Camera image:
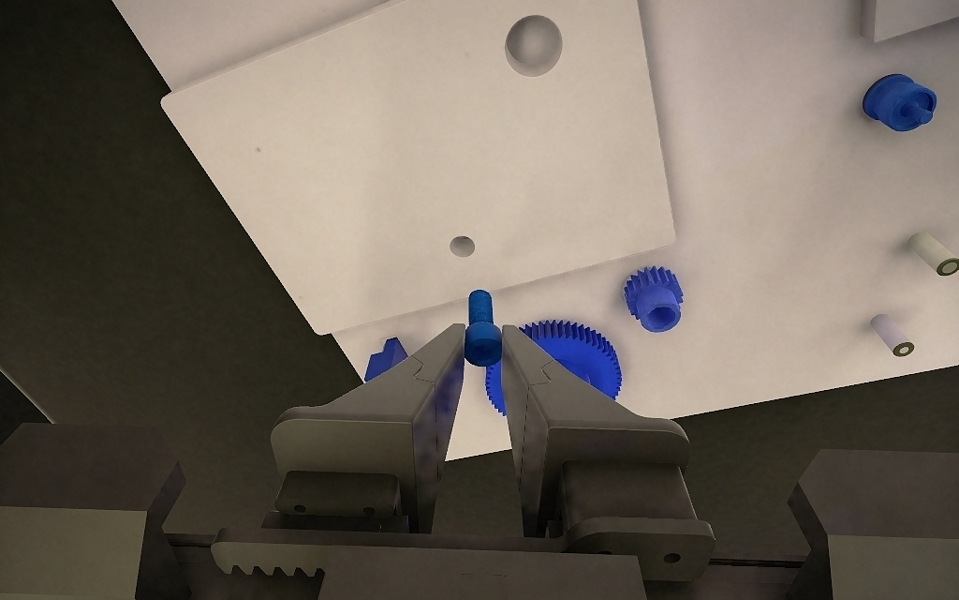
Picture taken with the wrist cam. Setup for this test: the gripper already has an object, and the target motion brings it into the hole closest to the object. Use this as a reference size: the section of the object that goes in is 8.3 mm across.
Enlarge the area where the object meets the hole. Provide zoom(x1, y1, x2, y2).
zoom(390, 220, 580, 410)
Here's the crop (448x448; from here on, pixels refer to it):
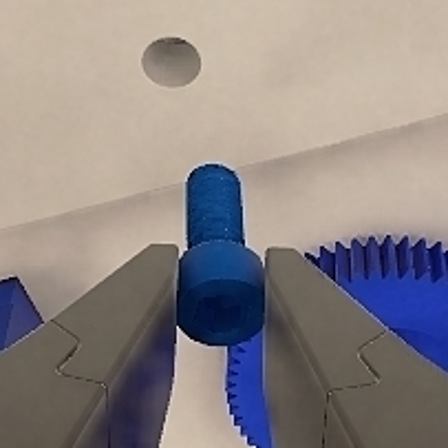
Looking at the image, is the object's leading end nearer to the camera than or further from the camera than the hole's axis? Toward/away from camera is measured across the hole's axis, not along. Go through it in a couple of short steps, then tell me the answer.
Leading end at (213, 184), hole at (171, 63)
Gap along the axis ≈ 21.2 mm
Pushed straight in, it lands at (218, 105)
Its miss has a component of 37.5 px further from the camera
Scale that way ≈ 5.26 px/mm
Offset = 37.5 / 5.26 = 7.1 mm
=> further
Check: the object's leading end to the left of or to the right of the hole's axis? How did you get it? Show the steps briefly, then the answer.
Leading end at (213, 184), hole at (171, 63)
Gap along the axis ≈ 21.2 mm
Pushed straight in, it lands at (218, 105)
Its miss has a component of 51.0 px to the right
Scale that way ≈ 6.22 px/mm
Offset = 51.0 / 6.22 = 8.2 mm
=> right
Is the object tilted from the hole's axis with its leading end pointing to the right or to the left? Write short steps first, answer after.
Leading end at (213, 184)
20 mm back along its center line: (218, 273)
If it were straight, that would be at (207, 272)
The difference has a component of 10.9 px to the right
At about 7.26 px/mm, that's 10.9 / 7.26 = 1.5 mm
Its tail end leans asin(1.5 / 20) = 4° that way, so its leading end points to the left
=> left
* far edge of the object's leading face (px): (210, 206)
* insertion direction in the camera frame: [0.04, -0.61, 0.79]
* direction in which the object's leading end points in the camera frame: [-0.03, -0.61, 0.79]
